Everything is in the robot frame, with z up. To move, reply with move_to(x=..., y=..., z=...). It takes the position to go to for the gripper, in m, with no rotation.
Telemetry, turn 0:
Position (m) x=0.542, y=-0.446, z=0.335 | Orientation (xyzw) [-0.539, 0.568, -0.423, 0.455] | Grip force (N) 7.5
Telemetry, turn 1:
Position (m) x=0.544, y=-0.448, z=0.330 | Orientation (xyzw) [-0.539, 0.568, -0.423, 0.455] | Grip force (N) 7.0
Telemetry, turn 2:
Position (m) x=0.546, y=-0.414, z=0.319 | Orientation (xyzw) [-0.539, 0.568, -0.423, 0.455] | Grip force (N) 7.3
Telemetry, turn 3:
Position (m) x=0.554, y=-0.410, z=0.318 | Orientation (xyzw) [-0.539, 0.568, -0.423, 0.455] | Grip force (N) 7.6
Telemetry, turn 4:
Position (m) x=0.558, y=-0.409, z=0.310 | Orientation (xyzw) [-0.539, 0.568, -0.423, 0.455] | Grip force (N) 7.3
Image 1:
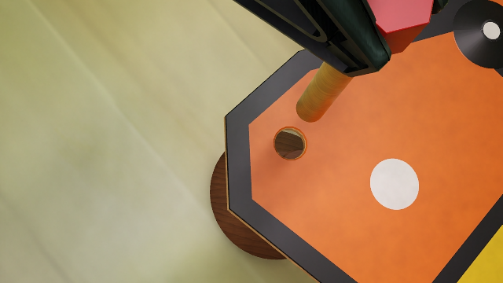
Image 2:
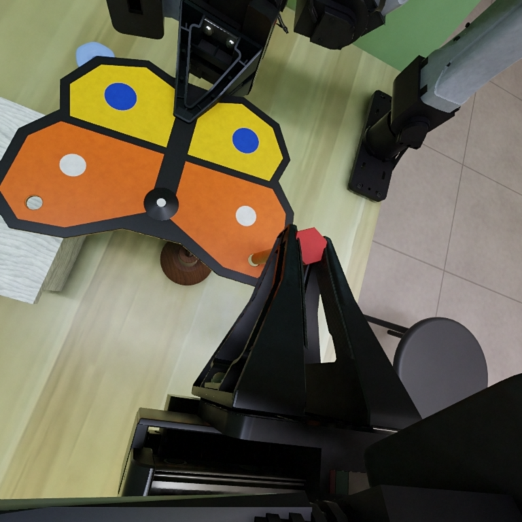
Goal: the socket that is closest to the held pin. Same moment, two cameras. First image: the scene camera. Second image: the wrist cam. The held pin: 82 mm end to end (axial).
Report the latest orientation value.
[-0.539, 0.568, -0.423, 0.455]
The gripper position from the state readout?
x=0.558, y=-0.409, z=0.310
